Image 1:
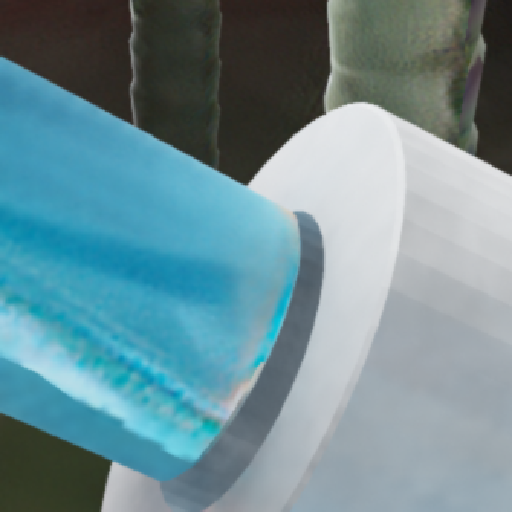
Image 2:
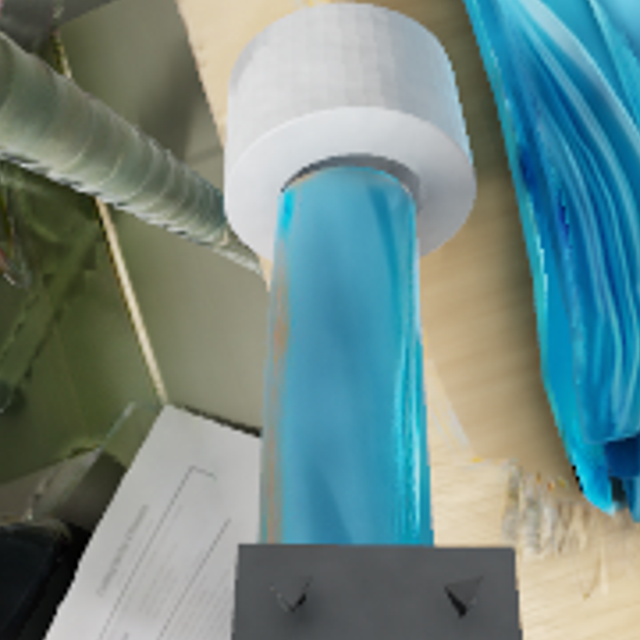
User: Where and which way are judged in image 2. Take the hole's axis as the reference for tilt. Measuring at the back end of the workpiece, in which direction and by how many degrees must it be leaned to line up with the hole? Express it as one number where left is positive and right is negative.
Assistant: -3°
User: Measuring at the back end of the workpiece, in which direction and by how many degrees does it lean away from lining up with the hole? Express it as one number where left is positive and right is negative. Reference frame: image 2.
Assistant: +3°
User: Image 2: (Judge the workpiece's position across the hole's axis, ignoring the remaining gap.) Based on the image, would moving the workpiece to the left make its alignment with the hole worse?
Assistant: Yes
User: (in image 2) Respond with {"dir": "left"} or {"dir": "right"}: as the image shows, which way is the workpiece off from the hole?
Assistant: {"dir": "left"}
